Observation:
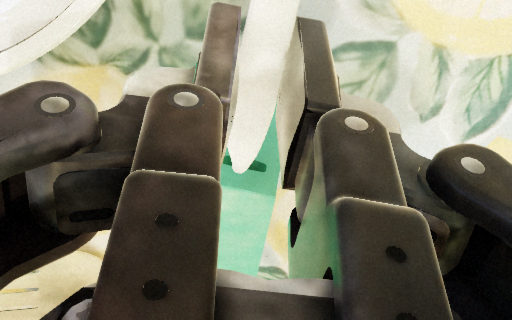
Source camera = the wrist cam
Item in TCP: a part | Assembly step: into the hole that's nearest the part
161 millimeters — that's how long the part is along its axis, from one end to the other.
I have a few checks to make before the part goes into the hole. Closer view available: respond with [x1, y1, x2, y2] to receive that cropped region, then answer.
[90, 0, 360, 270]
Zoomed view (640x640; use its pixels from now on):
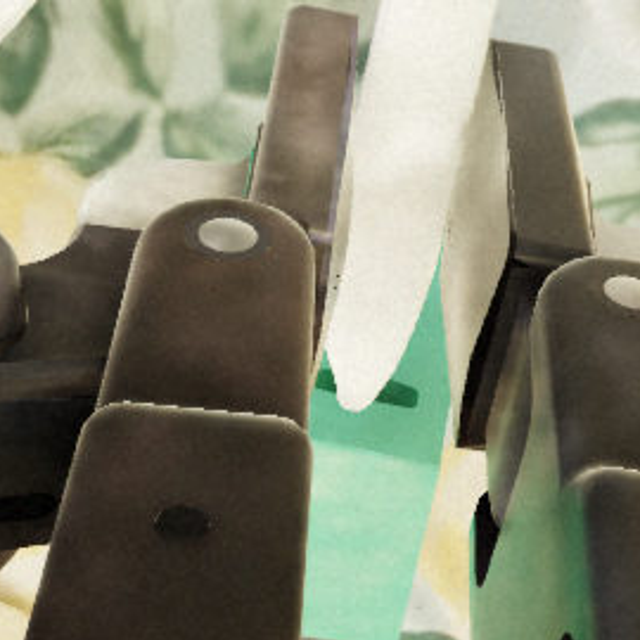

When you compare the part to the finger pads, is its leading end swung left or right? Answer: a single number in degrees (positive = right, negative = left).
+1

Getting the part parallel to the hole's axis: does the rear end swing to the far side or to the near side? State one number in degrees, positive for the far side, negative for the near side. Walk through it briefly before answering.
Leading end at (353, 402)
50 mm back along its center line: (420, 49)
If it were straight, that would be at (422, 16)
The difference has a component of 28.9 px to the near side
At about 4.34 px/mm, that's 28.9 / 4.34 = 6.7 mm
Its rear end leans asin(6.7 / 50) = 8° that way, so its leading end points to the far side
=> +8

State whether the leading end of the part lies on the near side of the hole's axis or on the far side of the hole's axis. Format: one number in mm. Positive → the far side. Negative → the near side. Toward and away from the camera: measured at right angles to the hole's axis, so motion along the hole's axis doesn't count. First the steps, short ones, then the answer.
Leading end at (353, 402), hole at (365, 385)
Gap along the axis ≈ 7.4 mm
Pushed straight in, it lands at (345, 447)
Its miss has a component of 63.9 px to the near side
Scale that way ≈ 5.03 px/mm
Offset = 63.9 / 5.03 = 12.7 mm
=> -12.7
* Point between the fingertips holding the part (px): (406, 127)
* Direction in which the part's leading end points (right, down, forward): [-0.15, 0.68, 0.72]
